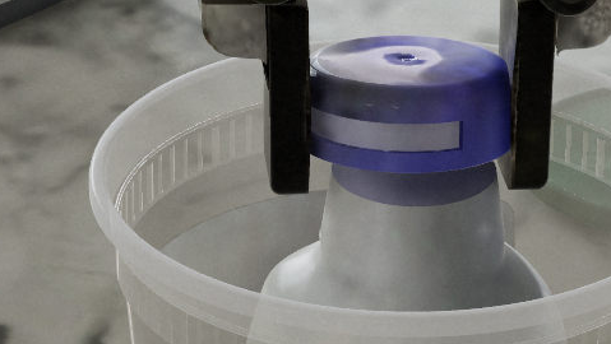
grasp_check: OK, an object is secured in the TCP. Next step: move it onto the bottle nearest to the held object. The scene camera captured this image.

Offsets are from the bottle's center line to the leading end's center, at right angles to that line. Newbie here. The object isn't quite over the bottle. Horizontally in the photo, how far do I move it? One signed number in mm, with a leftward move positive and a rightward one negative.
-1.8 mm
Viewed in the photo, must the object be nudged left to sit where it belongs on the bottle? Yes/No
No
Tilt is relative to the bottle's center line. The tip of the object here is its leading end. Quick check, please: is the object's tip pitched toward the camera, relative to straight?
Yes
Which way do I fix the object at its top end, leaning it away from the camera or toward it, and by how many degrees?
Toward the camera, 9°
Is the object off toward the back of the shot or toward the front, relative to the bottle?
Toward the back
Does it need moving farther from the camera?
No.
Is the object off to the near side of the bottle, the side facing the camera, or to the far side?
far
